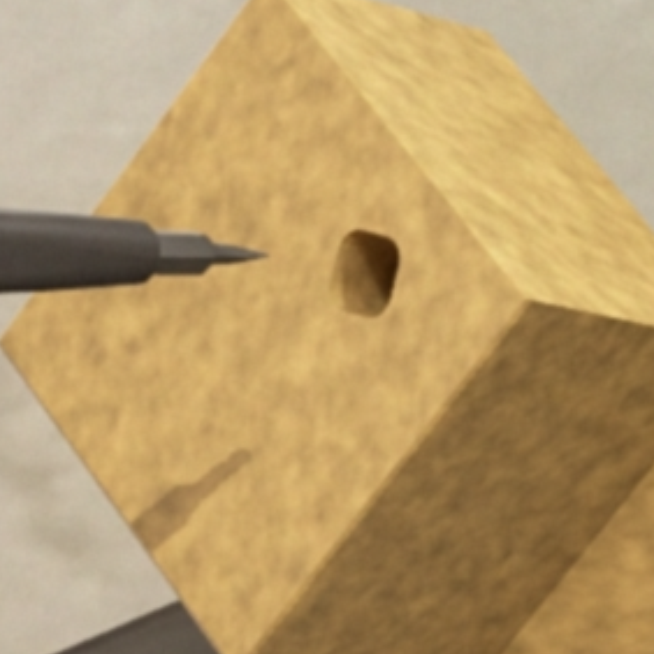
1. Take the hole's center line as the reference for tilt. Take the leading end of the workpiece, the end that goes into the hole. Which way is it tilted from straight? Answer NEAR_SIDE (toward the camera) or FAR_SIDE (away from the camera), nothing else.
NEAR_SIDE
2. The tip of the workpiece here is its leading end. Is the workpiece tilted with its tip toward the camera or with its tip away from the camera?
It's tilted 8° with its tip toward the camera.
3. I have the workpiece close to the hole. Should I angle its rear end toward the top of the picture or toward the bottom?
Top
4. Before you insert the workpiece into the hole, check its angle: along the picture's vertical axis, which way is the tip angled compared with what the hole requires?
Up
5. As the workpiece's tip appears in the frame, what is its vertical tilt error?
Tip tilted up
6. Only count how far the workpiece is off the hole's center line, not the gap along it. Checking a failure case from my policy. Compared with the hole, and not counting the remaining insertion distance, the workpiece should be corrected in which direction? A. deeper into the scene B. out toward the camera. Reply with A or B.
A
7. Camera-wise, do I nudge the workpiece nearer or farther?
farther
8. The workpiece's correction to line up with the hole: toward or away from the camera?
Away
